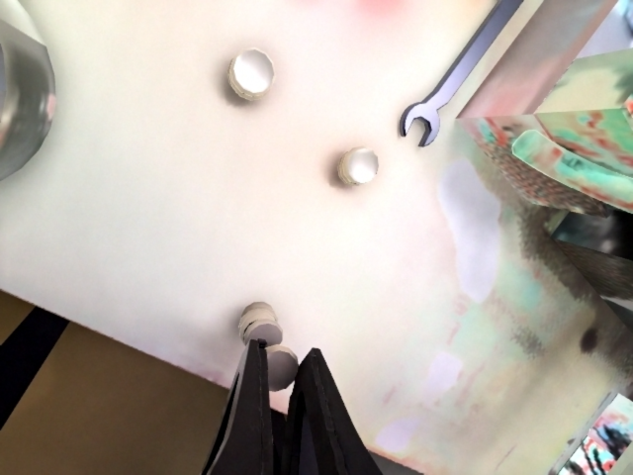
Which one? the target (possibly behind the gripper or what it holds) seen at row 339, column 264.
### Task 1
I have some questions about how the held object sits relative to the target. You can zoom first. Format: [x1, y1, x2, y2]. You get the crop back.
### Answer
[210, 310, 330, 430]
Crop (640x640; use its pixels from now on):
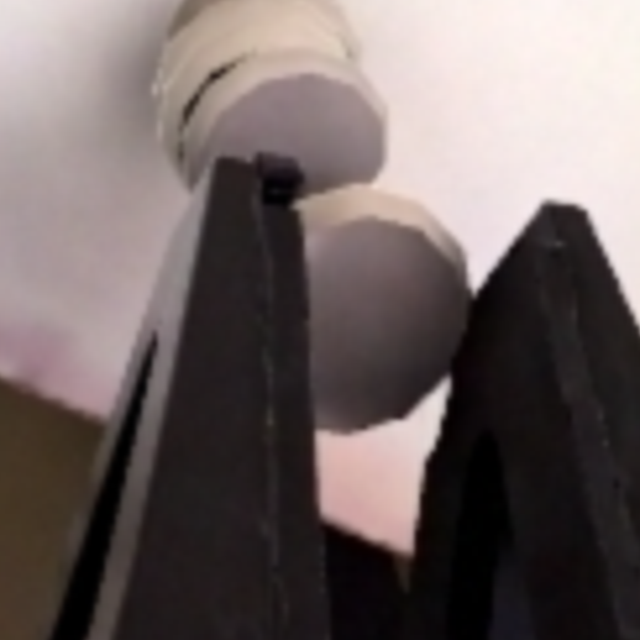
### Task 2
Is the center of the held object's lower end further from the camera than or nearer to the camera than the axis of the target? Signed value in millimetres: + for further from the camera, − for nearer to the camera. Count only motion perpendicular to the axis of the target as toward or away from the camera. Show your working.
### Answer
Leading end at (347, 297), target at (292, 159)
Gap along the axis ≈ 18.4 mm
Pushed straight on, it lands at (295, 157)
Its miss has a component of 0.6 px nearer to the camera
Scale that way ≈ 11.15 px/mm
Offset = 0.6 / 11.15 = 0.1 mm
Final answer: -0.1
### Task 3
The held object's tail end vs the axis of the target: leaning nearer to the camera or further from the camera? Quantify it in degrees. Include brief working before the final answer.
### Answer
If it were straight, the held object would be seen about 37° from end-on
It's seen about 24° from end-on
Its tail end leans 37 - 24 = 13° nearer to the camera, so its leading end points further from the camera
Final answer: 13° nearer
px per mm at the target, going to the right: 13.4
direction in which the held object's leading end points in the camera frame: [-0.29, -0.05, 0.96]
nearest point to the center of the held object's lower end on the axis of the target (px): (345, 299)
